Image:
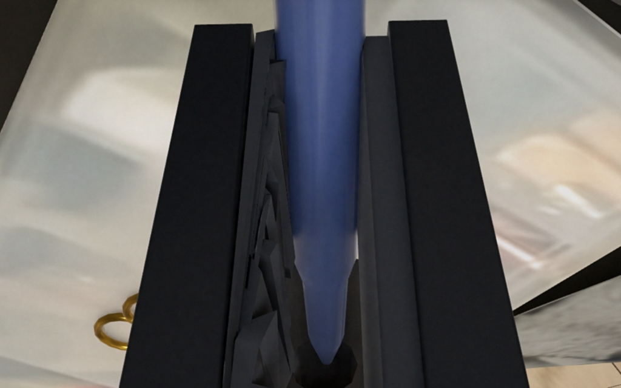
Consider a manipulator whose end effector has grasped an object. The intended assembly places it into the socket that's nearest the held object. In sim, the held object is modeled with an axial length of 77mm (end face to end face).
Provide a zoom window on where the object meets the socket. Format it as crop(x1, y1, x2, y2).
crop(220, 168, 440, 388)
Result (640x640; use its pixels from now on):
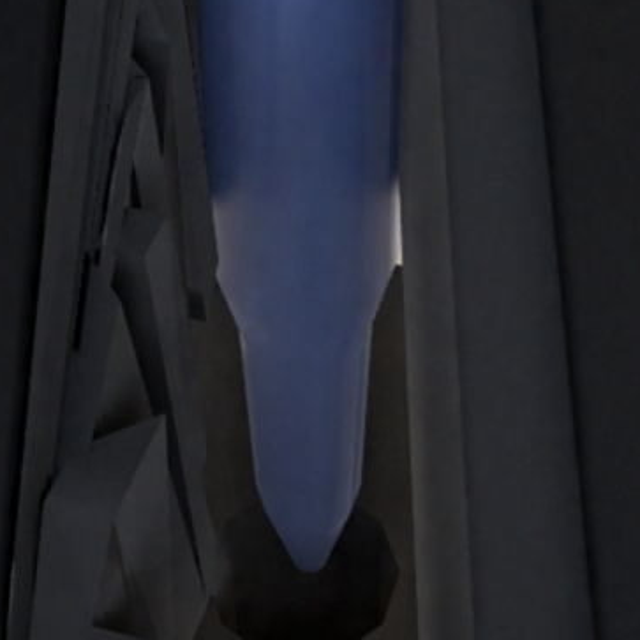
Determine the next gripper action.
Swing the object's back end 5° closer to the camera, pivoting on its leading end. Then push it straight in.
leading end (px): [309, 558]
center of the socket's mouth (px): [302, 571]
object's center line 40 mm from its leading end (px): [300, 52]
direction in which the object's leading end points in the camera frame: [0.03, 0.75, 0.66]
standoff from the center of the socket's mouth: 1.9 mm
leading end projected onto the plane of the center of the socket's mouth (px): [310, 574]
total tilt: 5°
